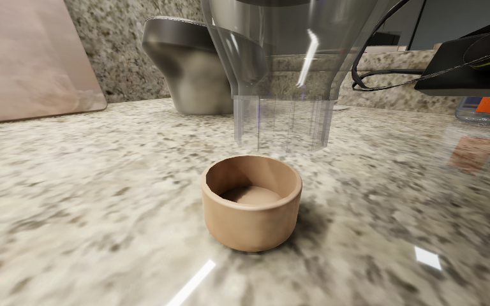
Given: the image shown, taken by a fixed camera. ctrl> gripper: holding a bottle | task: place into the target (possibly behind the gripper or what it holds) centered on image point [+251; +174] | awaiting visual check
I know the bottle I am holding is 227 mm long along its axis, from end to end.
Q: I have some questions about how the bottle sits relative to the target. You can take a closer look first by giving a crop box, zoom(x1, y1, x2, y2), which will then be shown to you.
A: zoom(100, 0, 400, 300)
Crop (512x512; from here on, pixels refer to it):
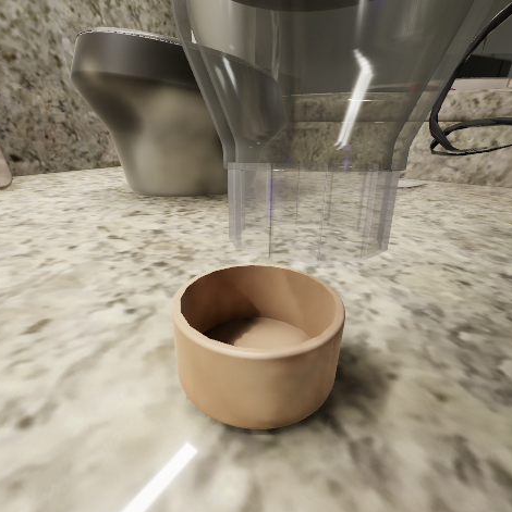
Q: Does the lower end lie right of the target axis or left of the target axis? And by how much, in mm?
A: Right, 11.7 mm
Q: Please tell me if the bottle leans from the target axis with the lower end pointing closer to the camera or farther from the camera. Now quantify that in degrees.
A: Closer, 5.2°
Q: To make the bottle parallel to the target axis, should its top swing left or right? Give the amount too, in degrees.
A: Right, 1.2°
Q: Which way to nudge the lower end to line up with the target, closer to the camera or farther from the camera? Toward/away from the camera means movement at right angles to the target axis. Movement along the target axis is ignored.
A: Closer
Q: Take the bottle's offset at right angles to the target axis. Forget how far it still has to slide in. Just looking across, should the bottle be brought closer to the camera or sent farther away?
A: closer
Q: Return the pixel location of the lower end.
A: [304, 238]
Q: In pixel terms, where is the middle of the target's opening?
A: [257, 297]
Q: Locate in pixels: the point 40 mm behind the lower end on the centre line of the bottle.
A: [316, 66]
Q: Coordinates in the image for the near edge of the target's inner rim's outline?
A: [247, 349]
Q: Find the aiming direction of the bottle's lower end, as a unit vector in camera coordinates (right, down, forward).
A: [0.00, 0.95, 0.32]
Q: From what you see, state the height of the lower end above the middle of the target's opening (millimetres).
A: 15.8 mm
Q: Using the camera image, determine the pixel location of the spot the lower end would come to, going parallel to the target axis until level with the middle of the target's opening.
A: [299, 289]
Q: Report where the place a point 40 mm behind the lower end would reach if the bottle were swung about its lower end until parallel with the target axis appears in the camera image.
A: [321, 62]
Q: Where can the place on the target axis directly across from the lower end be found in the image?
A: [259, 244]
